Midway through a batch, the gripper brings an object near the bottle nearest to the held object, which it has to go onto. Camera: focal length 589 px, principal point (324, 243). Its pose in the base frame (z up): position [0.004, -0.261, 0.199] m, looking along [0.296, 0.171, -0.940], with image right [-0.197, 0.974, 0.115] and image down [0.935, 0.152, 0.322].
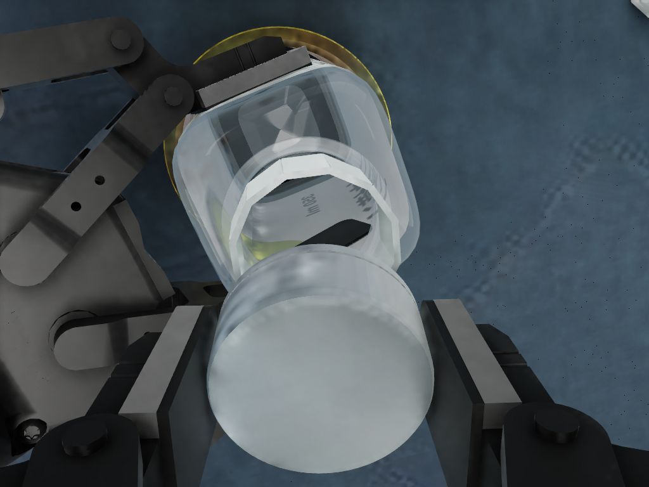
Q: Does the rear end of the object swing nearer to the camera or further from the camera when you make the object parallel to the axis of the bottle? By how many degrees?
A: nearer, 5.2°
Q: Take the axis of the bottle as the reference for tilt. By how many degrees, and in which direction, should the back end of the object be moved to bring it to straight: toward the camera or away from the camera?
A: 5.2°, toward the camera
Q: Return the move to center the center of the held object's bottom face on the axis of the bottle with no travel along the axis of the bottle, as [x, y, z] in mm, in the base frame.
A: [-15.4, -3.2, 0.0]
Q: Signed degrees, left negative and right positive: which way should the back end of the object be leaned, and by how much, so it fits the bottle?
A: +7.1°
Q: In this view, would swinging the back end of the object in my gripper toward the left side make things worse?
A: Yes
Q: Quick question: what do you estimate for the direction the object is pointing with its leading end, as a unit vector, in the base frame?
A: [-0.13, 0.07, -0.99]
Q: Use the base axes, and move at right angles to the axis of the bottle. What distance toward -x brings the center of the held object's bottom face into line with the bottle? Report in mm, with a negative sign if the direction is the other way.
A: +15.4
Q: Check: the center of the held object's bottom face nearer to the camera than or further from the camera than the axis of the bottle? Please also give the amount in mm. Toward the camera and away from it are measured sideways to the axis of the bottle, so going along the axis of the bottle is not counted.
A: further, 15.3 mm
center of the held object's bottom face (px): (319, 333)
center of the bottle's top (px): (316, 252)
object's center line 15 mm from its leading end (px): (320, 381)
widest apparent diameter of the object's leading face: 202 px
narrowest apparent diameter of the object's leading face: 168 px
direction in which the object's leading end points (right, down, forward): [-0.01, -0.43, 0.90]
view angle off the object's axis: 34.3°
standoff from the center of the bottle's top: 4.5 mm
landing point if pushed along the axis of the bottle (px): (317, 323)
